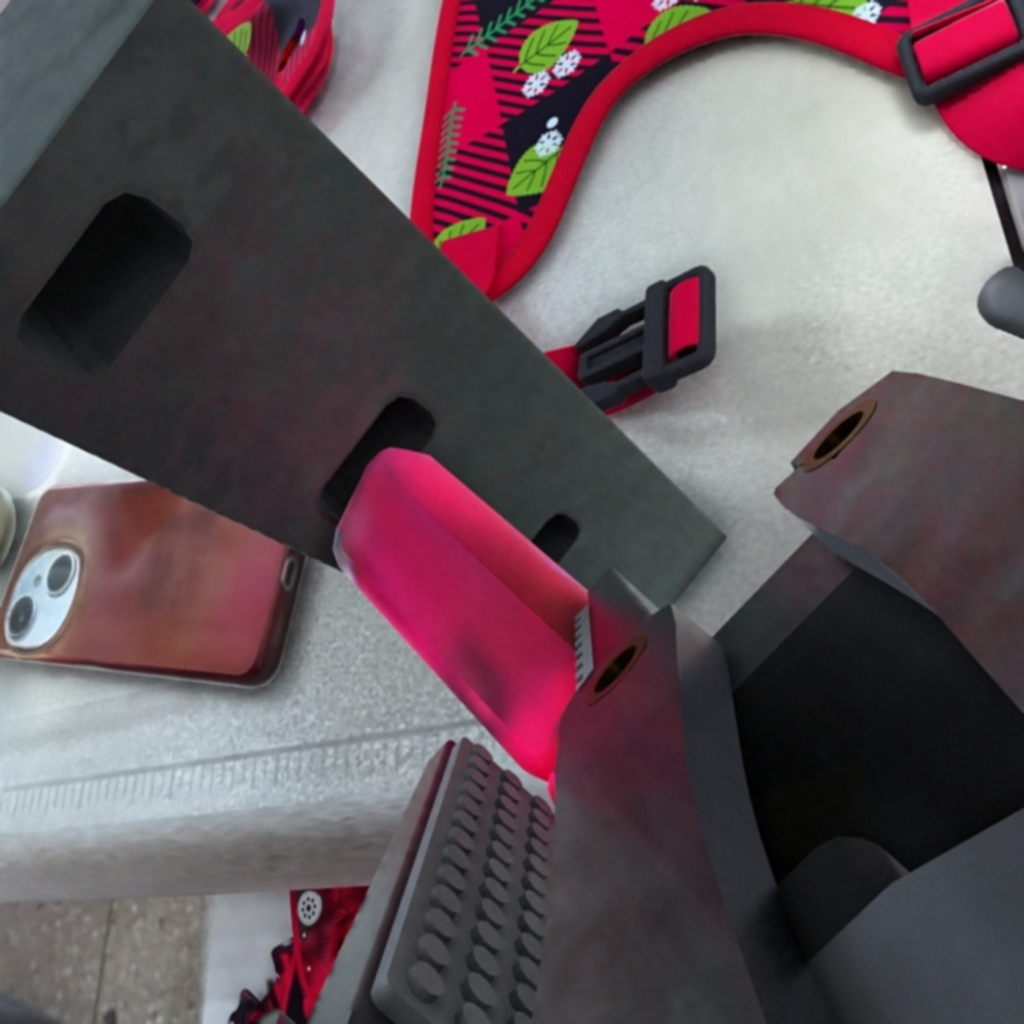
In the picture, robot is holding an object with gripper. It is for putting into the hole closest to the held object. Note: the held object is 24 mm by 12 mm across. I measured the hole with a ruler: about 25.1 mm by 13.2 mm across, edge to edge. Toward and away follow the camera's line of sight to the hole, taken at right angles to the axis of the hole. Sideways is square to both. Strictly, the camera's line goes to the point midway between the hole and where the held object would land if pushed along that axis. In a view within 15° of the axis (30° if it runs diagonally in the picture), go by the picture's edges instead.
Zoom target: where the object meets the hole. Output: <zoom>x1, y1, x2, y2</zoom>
<zoom>240, 240, 710, 710</zoom>
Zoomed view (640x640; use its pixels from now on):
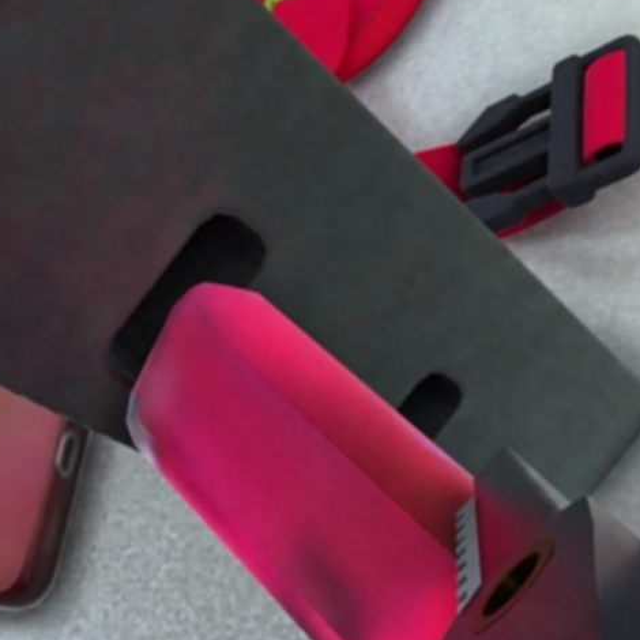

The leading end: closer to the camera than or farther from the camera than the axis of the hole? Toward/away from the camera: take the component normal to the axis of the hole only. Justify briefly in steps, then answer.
Leading end at [178, 350], hole at [188, 302]
Gap along the axis ≈ 5.5 mm
Pushed straight in, it lands at [156, 329]
Its miss has a component of 3.8 px closer to the camera
Scale that way ≈ 5.67 px/mm
Offset = 3.8 / 5.67 = 0.7 mm
Final answer: Closer

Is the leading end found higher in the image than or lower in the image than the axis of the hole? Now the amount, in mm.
5.4 mm lower

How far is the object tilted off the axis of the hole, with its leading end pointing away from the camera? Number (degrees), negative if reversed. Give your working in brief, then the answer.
Leading end at [178, 350]
50 mm back along its center line: [428, 594]
If it were straight, that would be at [425, 591]
The difference has a component of 3.6 px farther from the camera
At about 4.97 px/mm, that's 3.6 / 4.97 = 0.7 mm
Its rear end leans asin(0.7 / 50) = 1° that way, so its leading end points closer to the camera
Final answer: -1

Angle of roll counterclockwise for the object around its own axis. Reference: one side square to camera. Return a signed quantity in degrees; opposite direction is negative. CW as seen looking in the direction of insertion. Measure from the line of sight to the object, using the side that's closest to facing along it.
26

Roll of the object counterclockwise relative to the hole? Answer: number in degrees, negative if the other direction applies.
16

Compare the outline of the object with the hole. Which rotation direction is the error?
Counterclockwise

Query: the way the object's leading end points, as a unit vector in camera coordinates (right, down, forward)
[-0.60, -0.51, 0.61]
